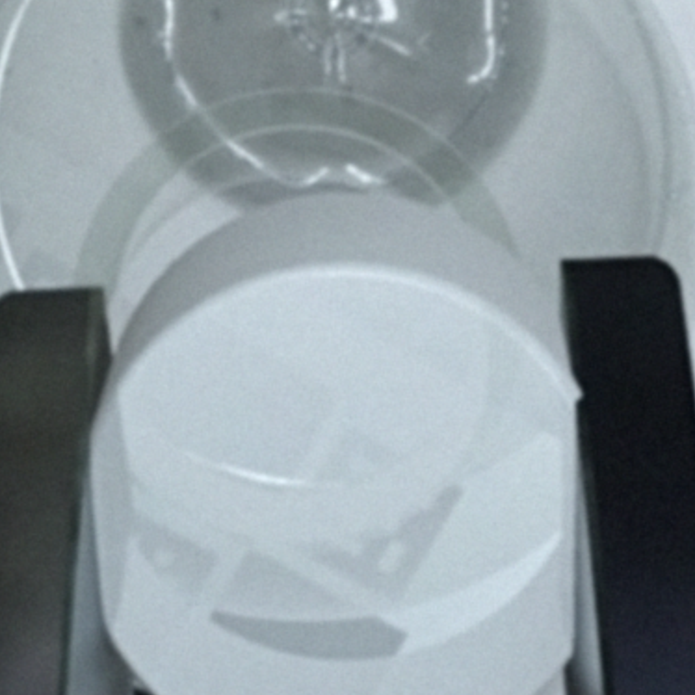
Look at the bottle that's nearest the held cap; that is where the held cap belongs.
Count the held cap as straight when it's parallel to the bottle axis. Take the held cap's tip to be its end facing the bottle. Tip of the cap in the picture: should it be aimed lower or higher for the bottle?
lower
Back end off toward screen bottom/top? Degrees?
Toward screen bottom, 4°
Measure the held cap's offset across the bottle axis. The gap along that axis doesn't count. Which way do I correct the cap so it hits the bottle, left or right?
left
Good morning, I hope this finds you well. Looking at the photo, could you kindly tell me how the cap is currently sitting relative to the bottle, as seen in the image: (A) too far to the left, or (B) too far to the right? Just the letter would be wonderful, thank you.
B
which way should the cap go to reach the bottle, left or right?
left
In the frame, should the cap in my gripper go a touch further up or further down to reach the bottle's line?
up
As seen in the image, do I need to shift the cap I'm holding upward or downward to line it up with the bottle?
upward
